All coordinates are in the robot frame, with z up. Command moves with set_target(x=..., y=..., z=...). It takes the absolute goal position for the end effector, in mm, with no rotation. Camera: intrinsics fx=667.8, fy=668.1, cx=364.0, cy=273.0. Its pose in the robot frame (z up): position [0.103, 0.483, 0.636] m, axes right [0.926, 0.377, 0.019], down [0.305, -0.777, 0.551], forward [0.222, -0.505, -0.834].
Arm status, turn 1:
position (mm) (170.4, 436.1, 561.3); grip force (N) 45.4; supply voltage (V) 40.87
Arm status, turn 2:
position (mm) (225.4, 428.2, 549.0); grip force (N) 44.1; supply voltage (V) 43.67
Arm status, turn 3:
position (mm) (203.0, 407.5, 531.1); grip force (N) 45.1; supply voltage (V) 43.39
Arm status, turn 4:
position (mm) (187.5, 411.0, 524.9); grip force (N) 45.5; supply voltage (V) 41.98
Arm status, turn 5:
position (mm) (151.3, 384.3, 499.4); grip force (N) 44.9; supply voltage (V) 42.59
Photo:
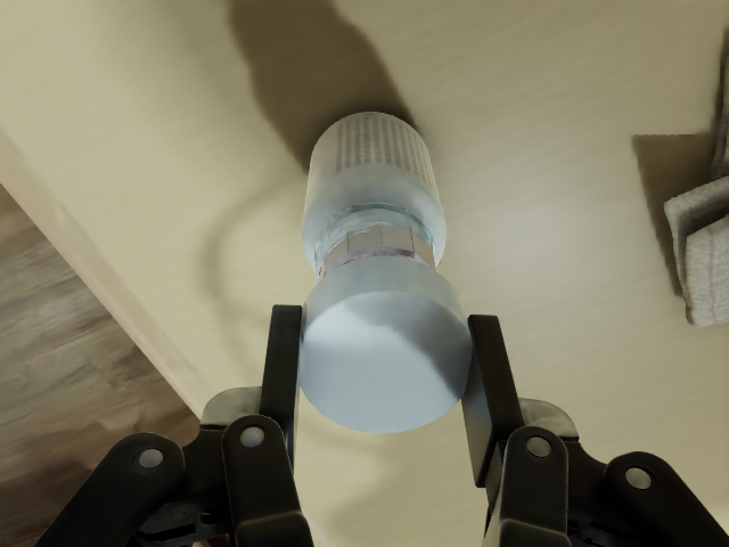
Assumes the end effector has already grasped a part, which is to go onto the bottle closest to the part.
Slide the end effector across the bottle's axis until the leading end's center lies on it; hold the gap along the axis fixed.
set_target(x=155.0, y=376.3, z=499.4)
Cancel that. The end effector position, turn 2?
(225.4, 428.2, 549.0)
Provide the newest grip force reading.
44.9 N
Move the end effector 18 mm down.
set_target(x=151.3, y=384.3, z=481.4)
